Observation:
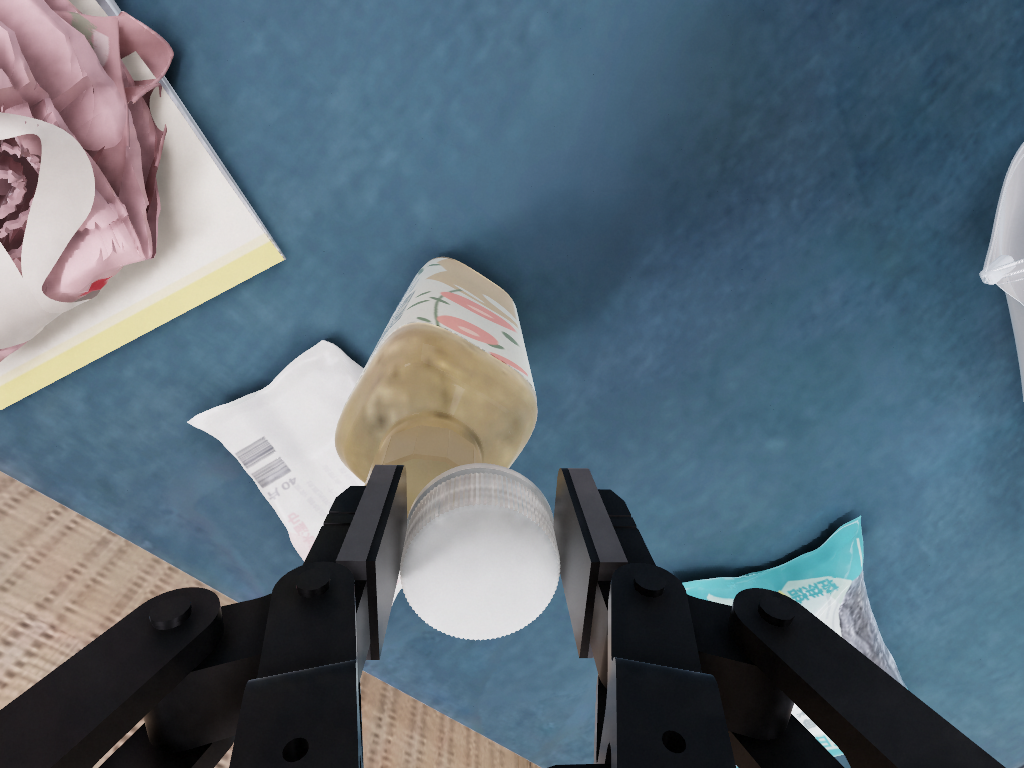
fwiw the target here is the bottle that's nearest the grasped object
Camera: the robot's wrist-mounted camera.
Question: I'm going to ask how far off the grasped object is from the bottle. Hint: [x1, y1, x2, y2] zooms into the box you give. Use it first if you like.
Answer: [290, 378, 680, 768]
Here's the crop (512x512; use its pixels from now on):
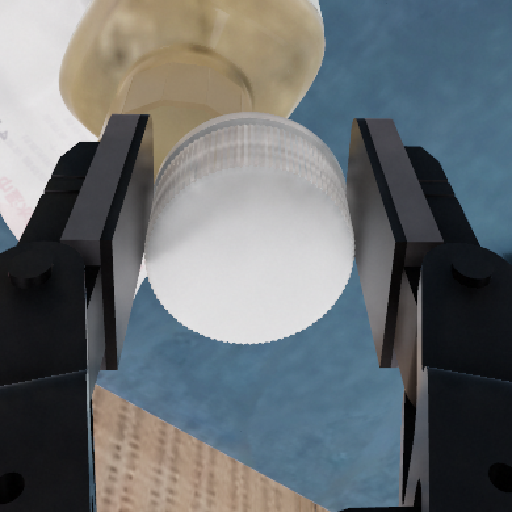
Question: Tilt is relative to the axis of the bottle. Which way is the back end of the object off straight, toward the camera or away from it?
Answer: Toward the camera, by 8°.
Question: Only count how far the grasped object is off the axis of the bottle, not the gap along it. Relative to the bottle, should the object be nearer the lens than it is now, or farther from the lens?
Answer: Nearer
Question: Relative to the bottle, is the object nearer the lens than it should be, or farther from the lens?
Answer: Farther
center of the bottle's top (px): (175, 169)
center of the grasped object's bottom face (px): (250, 200)
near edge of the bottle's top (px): (179, 99)
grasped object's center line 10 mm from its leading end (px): (250, 229)
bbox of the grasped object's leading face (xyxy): [152, 111, 345, 283]
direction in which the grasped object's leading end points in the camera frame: [-0.06, -0.27, 0.96]
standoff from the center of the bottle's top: 5.4 mm
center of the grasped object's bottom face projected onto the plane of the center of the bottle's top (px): (250, 183)
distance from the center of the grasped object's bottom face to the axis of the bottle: 15.4 mm
